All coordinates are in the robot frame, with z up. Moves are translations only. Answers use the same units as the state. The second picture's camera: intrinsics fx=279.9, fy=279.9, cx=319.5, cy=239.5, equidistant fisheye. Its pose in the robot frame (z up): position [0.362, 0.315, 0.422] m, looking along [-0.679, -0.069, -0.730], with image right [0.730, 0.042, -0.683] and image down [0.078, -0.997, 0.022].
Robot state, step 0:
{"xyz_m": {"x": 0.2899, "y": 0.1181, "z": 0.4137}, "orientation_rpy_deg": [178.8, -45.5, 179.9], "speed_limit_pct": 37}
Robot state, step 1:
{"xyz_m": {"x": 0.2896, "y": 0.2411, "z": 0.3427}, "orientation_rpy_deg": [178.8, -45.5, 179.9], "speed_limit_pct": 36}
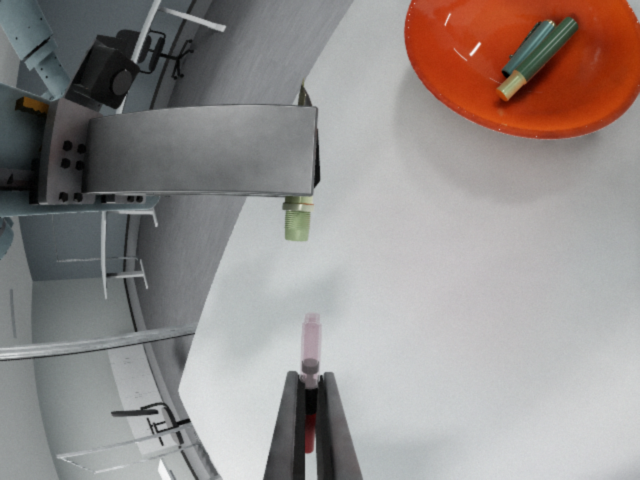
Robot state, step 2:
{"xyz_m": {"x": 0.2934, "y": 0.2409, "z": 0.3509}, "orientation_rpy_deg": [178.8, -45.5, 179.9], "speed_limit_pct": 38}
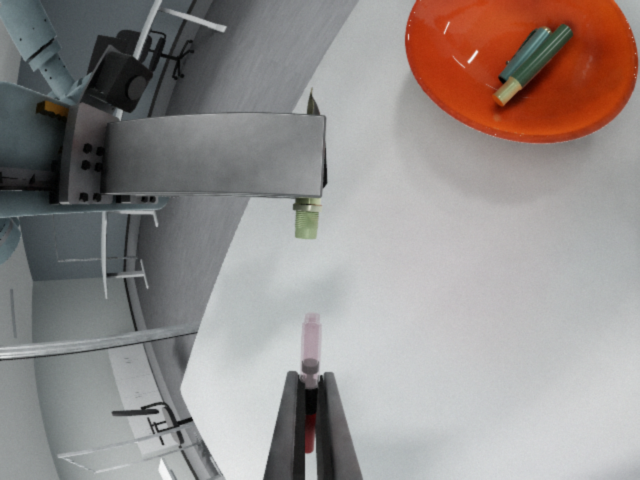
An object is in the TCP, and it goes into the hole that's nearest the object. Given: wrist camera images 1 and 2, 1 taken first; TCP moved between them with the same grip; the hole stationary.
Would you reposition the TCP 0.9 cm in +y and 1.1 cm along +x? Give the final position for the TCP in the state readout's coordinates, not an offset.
{"x": 0.3044, "y": 0.2499, "z": 0.3509}
